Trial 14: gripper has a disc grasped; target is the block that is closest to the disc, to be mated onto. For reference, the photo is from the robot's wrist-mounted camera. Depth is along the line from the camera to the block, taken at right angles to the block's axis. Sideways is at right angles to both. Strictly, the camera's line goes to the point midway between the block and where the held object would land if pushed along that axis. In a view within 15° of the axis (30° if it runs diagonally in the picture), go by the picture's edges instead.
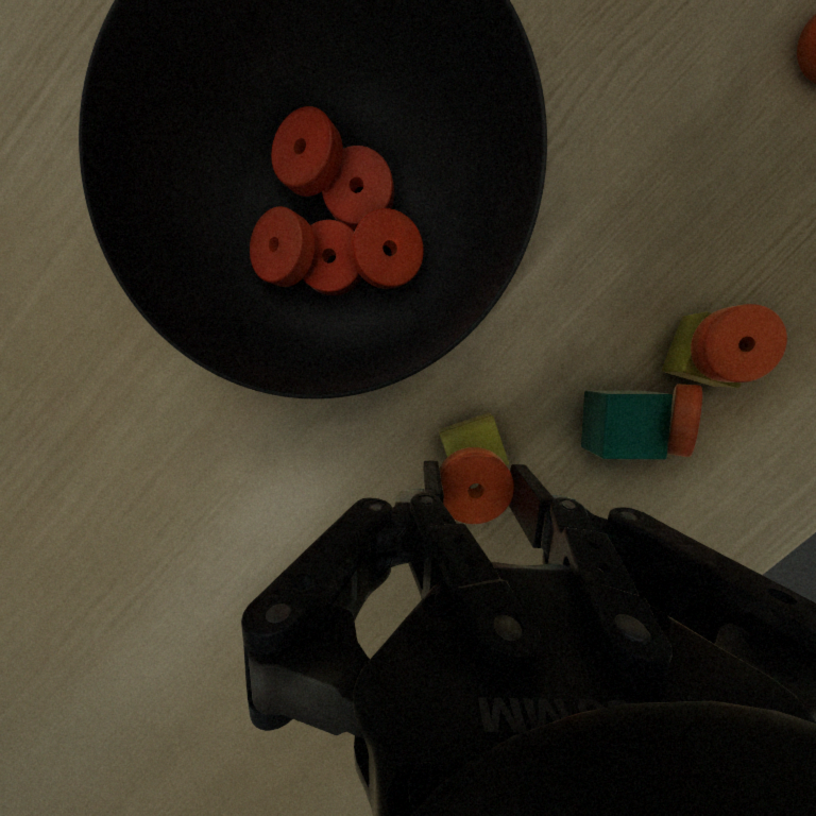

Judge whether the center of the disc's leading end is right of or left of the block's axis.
left
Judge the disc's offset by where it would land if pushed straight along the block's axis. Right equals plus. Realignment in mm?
8.6 mm
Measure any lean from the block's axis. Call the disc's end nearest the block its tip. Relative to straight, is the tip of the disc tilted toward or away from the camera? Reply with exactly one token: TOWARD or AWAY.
TOWARD
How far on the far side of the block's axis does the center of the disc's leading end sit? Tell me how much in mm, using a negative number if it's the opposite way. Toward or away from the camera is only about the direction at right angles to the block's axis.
8.6
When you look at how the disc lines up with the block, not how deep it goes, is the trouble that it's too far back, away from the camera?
Yes
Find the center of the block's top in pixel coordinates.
(474, 449)
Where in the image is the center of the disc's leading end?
(471, 481)
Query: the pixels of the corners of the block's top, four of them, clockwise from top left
(438, 433), (493, 414), (510, 465), (456, 482)
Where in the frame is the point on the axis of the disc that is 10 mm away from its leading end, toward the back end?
(475, 490)
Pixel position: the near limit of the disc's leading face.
(456, 450)
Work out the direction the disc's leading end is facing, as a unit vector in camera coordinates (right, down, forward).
[0.00, -0.23, 0.97]
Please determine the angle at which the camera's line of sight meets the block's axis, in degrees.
16.3 deg
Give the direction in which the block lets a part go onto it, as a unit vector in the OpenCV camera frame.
[0.05, -0.12, 0.99]
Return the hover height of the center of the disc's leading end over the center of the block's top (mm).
19.5 mm
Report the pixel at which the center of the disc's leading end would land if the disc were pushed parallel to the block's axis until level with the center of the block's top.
(467, 469)
